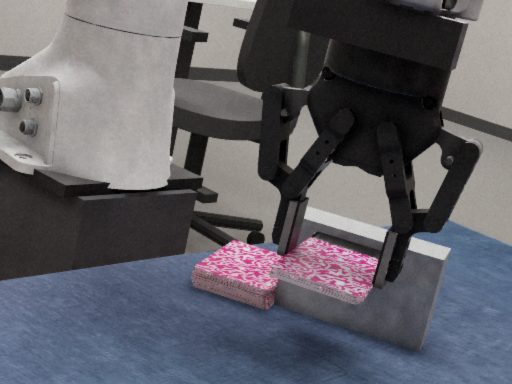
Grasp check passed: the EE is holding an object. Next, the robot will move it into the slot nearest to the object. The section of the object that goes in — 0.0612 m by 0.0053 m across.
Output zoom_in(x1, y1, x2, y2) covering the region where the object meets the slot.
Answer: zoom_in(270, 180, 450, 360)
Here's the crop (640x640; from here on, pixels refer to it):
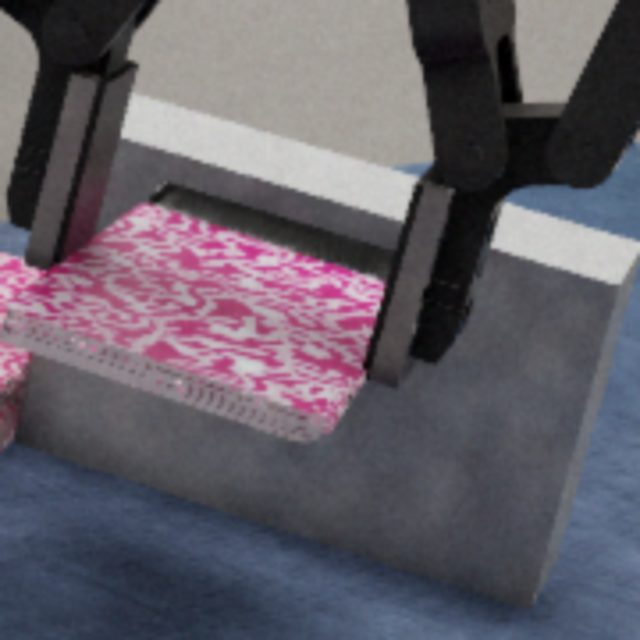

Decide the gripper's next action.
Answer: It's lined up and straight, so slide it straight in.
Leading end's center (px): [277, 257]
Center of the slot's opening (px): [299, 236]
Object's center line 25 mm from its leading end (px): [246, 288]
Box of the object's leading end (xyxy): [136, 201, 420, 315]
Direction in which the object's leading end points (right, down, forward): [0.31, -0.17, 0.93]
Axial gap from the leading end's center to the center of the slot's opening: 19.7 mm
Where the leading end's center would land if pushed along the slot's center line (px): [301, 234]
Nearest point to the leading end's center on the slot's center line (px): [275, 260]
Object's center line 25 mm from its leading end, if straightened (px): [245, 289]
